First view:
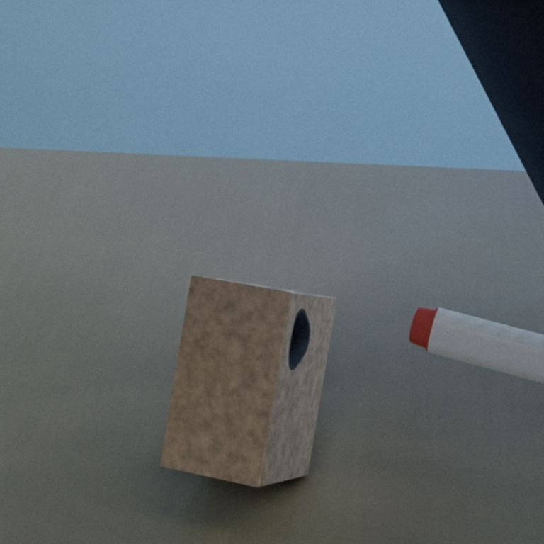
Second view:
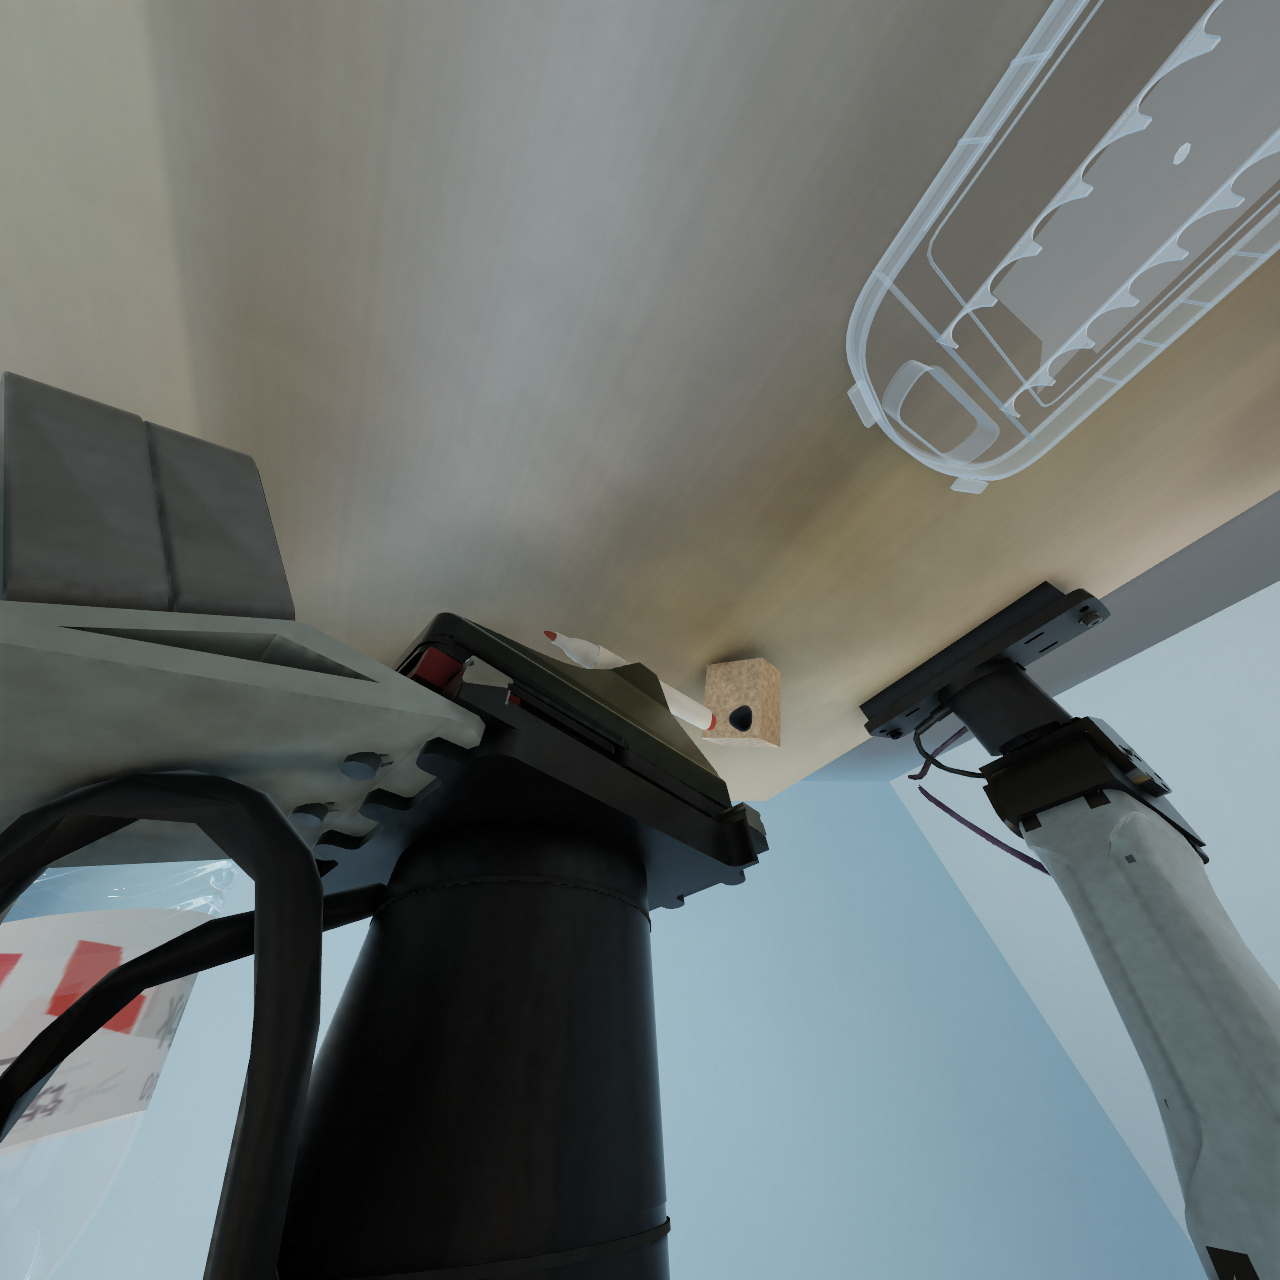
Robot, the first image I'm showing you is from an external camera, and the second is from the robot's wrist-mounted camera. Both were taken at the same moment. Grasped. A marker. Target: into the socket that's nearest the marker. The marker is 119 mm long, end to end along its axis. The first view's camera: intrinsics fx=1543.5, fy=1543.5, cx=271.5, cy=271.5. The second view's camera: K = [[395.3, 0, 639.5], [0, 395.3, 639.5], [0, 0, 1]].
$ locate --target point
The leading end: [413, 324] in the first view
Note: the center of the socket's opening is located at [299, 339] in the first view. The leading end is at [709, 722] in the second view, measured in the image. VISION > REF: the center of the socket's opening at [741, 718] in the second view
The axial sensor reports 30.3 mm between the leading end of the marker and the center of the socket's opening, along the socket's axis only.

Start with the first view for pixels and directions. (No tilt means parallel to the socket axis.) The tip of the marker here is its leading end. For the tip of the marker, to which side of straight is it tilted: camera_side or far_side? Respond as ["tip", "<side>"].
["tip", "camera_side"]
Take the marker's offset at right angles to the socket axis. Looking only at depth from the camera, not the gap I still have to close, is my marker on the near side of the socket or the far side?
It's on the far side.
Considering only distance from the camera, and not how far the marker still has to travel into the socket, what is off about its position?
It is too far from the camera
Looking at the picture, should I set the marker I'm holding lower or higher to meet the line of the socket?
lower
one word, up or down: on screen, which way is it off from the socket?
up
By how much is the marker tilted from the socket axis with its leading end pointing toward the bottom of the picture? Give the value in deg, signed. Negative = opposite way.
-5
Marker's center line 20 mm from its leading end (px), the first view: [484, 343]
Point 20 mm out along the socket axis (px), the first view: [368, 351]
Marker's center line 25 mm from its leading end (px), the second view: [684, 708]
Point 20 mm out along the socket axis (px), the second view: [725, 710]
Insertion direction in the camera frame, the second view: [0.66, 0.36, 0.66]
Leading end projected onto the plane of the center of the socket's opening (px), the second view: [735, 733]
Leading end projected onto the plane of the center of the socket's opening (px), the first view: [309, 306]
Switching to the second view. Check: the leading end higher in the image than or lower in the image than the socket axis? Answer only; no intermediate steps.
Lower
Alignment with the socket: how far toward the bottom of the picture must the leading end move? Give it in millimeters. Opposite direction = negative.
-10.1
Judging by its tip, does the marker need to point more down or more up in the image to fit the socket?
up
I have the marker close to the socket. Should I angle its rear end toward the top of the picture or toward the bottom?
Bottom
